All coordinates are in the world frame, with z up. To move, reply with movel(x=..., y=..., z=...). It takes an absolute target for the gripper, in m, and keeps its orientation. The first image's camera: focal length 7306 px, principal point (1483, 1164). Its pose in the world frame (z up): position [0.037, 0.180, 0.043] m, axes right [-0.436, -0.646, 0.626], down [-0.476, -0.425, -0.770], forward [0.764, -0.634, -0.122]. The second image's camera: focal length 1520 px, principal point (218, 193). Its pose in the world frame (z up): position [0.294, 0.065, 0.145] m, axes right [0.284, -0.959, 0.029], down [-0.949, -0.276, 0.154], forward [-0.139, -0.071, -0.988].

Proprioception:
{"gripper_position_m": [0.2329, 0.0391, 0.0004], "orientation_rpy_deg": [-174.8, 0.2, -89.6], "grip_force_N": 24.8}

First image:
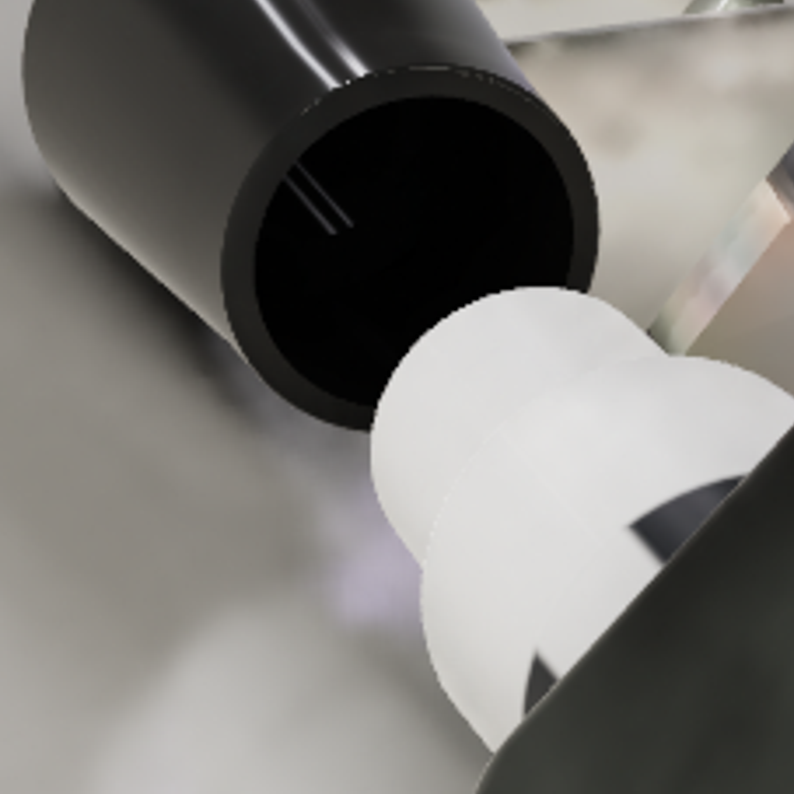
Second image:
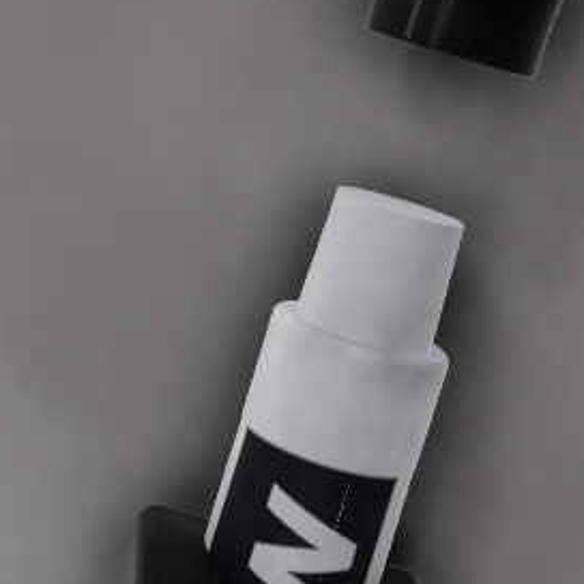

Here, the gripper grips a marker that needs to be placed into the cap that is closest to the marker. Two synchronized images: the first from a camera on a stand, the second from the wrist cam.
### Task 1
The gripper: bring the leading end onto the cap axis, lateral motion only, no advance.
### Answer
movel(x=0.2329, y=0.0394, z=0.0020)
